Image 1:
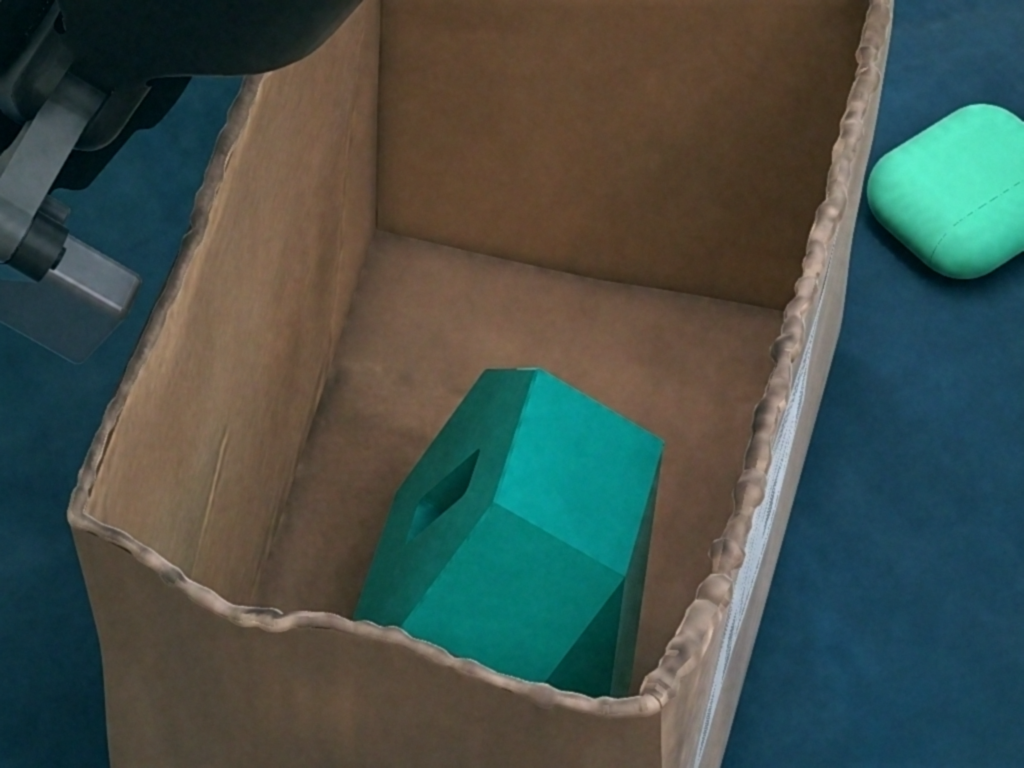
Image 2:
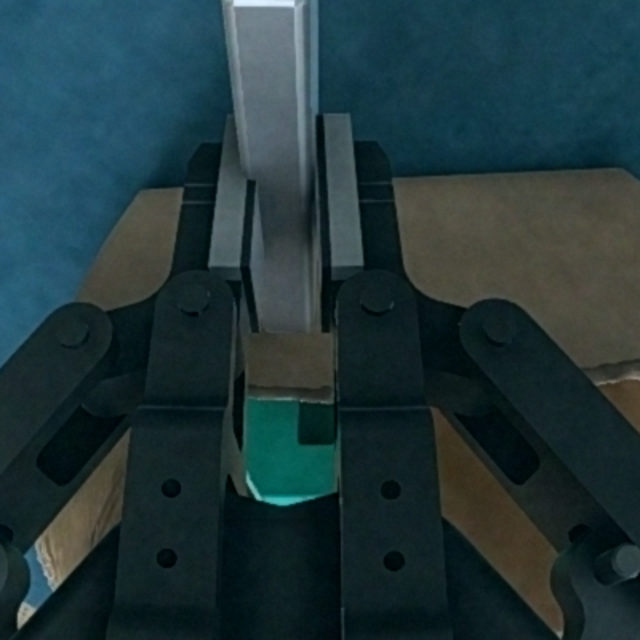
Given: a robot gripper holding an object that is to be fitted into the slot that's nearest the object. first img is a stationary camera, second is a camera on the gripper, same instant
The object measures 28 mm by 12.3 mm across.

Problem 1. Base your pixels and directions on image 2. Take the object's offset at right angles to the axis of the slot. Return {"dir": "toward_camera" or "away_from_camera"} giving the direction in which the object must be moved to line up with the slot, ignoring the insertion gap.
{"dir": "away_from_camera"}
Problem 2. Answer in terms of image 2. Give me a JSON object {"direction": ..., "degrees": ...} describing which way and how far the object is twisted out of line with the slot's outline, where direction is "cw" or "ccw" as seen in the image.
{"direction": "cw", "degrees": 3}
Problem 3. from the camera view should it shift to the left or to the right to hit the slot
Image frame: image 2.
to the right
